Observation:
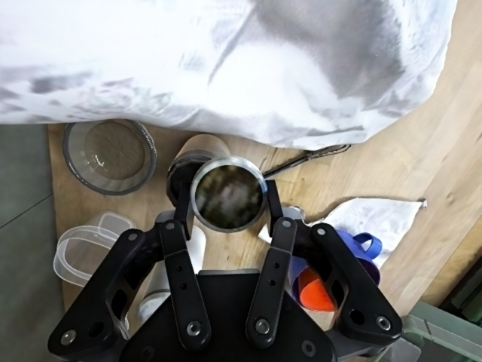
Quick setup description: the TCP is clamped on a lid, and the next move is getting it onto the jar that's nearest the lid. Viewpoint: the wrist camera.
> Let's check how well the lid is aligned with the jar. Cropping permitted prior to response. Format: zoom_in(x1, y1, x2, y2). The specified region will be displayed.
zoom_in(110, 30, 350, 270)
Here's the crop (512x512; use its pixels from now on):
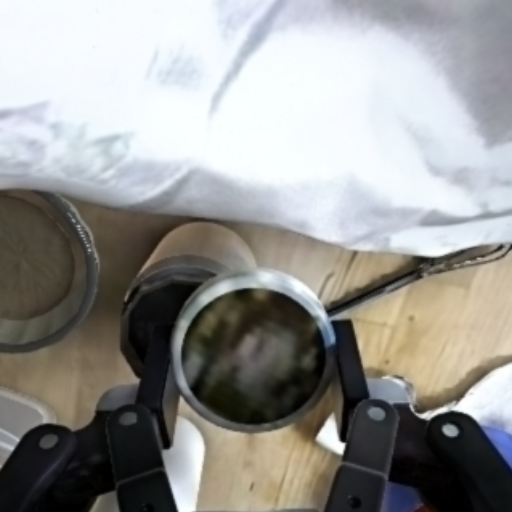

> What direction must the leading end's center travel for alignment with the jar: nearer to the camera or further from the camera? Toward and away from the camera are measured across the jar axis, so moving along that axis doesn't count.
further

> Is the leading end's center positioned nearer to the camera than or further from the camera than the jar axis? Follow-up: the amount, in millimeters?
nearer, 9.3 mm

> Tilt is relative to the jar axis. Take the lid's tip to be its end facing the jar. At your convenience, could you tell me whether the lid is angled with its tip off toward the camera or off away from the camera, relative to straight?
Away

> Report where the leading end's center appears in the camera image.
(254, 345)

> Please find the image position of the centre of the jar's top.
(185, 341)

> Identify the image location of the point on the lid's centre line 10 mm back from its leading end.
(254, 357)

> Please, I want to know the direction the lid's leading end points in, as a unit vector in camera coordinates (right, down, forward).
[-0.07, -0.32, 0.95]

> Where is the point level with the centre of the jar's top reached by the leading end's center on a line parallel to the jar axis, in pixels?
(253, 326)
